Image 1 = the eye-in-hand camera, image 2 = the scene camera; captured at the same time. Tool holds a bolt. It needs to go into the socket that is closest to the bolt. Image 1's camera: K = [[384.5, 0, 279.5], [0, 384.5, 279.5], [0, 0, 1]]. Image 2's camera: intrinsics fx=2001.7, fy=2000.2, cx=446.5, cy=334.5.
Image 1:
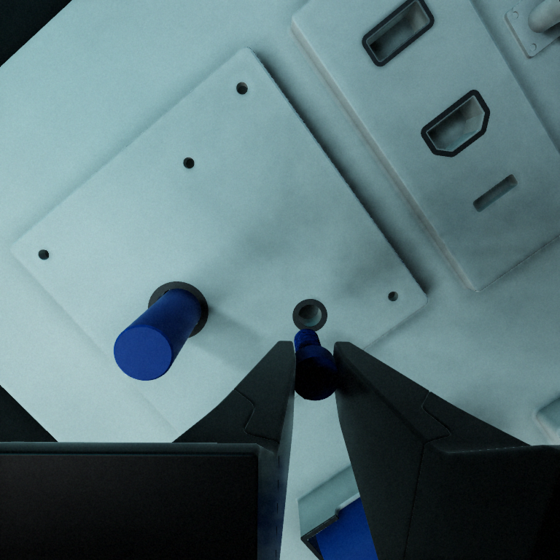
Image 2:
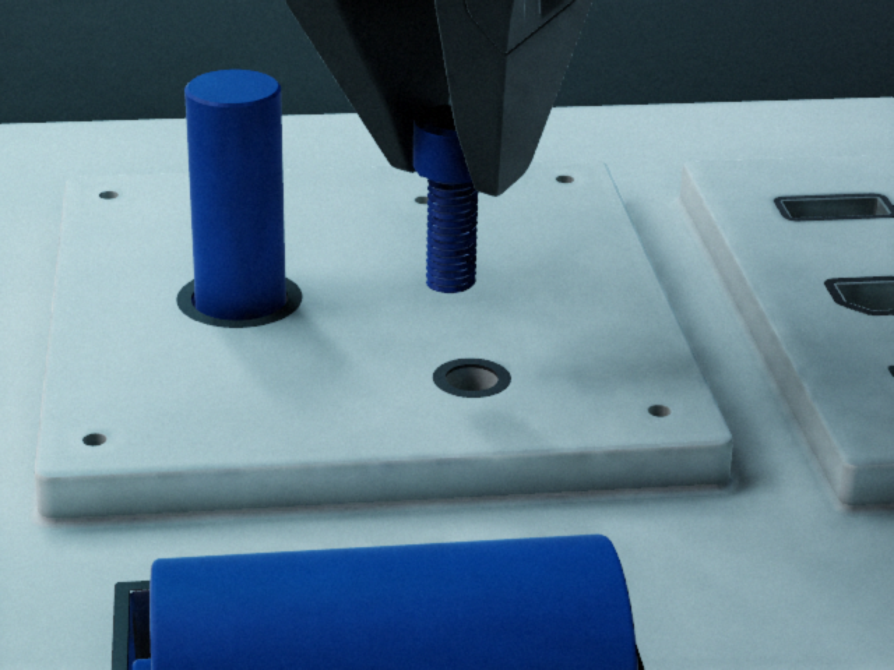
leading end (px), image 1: (306, 339)
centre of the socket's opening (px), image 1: (310, 315)
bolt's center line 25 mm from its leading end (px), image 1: (314, 373)
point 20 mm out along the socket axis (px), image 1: (315, 334)
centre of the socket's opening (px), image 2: (471, 377)
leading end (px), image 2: (450, 282)
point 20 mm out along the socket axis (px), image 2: (474, 270)
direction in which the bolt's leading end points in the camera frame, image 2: [-0.02, 0.87, 0.49]
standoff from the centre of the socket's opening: 18 mm
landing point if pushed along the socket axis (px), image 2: (448, 378)
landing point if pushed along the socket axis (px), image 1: (301, 322)
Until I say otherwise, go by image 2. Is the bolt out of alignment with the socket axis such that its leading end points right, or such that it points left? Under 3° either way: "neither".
neither
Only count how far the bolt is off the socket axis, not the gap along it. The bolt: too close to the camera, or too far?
Too close
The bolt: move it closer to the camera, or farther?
Farther
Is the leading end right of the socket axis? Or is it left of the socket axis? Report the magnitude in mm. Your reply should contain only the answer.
left, 4 mm
